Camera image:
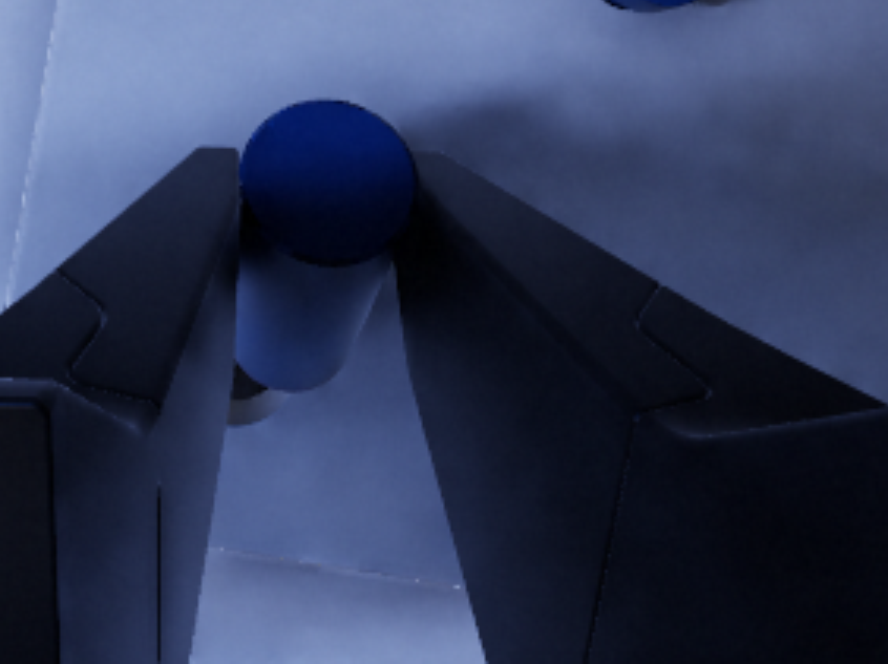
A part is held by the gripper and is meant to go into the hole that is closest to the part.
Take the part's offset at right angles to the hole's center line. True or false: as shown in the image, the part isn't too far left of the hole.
True
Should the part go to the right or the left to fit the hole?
It should go to the left.
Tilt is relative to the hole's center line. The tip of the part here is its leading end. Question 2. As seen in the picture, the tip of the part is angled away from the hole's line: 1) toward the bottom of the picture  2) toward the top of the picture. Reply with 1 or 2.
1
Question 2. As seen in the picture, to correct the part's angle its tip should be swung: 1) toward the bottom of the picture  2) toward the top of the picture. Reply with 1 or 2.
2
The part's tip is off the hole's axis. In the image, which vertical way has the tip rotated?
Down
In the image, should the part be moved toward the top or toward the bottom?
Bottom
